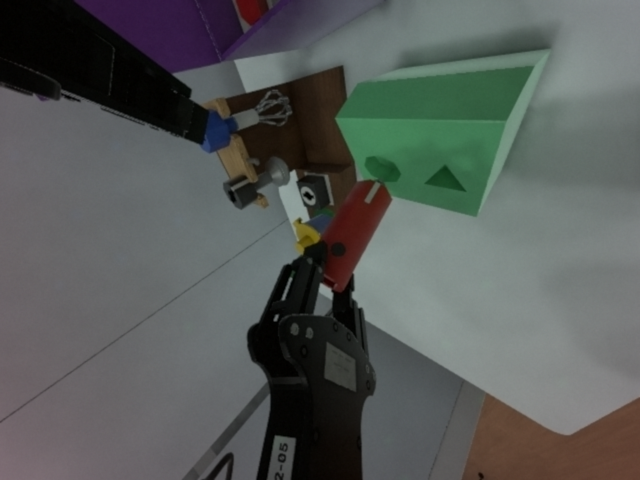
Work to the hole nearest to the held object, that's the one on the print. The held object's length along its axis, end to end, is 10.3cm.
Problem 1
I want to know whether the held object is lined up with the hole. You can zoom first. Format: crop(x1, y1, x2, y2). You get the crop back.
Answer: crop(280, 120, 470, 310)
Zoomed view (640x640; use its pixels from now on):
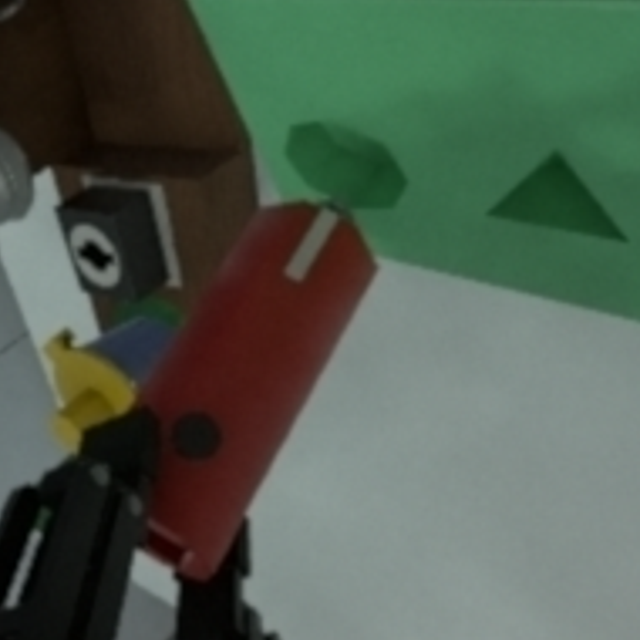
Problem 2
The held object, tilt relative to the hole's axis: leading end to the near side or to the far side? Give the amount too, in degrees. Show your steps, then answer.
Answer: If it were straight, the held object would be seen about 62° from end-on
It's seen about 49° from end-on
Its rear end leans 62 - 49 = 13° to the near side, so its leading end points to the far side
=> far side, 13°
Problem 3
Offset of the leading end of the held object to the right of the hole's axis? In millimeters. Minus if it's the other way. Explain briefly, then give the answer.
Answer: Leading end at (335, 212), hole at (343, 167)
Gap along the axis ≈ 16.0 mm
Pushed straight in, it lands at (362, 165)
Its miss has a component of 15.9 px right
Scale that way ≈ 3.62 px/mm
Offset = 15.9 / 3.62 = 4.4 mm
=> 4.4
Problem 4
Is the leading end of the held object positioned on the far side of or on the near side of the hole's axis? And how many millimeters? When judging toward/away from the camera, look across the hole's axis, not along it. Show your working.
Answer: Leading end at (335, 212), hole at (343, 167)
Gap along the axis ≈ 16.0 mm
Pushed straight in, it lands at (362, 165)
Its miss has a component of 11.5 px to the near side
Scale that way ≈ 2.04 px/mm
Offset = 11.5 / 2.04 = 5.6 mm
=> near side, 5.6 mm
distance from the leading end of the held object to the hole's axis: 7.1 mm
